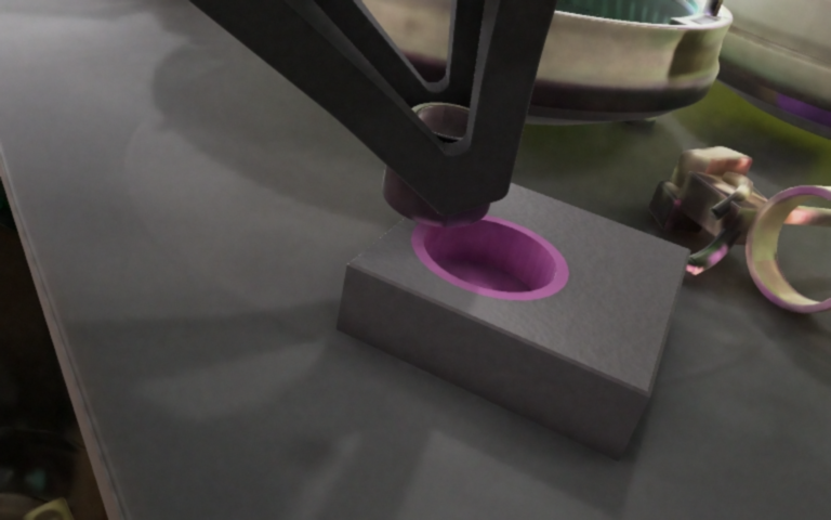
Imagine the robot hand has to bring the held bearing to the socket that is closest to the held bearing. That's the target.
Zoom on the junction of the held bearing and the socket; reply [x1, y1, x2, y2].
[170, 0, 600, 430]
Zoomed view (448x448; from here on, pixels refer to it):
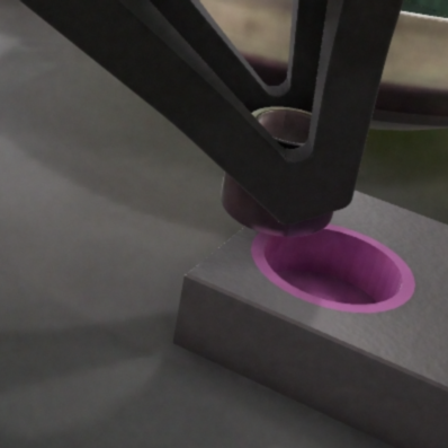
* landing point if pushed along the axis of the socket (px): [271, 227]

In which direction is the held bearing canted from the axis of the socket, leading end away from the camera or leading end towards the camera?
away
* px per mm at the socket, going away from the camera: 2.3
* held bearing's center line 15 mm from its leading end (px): [289, 143]

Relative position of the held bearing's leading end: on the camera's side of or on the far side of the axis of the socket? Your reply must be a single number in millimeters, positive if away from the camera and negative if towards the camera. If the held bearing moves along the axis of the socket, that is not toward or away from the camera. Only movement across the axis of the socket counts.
8.4
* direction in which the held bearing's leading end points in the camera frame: [-0.16, 0.80, 0.58]
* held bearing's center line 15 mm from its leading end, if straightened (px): [291, 142]
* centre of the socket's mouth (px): [333, 263]
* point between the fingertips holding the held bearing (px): [306, 179]
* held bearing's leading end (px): [276, 206]

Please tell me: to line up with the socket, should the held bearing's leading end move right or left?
right

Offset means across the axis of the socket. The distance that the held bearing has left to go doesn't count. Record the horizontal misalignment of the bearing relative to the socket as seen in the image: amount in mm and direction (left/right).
14.8 mm left
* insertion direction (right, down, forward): [-0.19, 0.84, 0.51]
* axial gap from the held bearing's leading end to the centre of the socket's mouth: 5.4 mm
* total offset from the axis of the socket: 17.1 mm
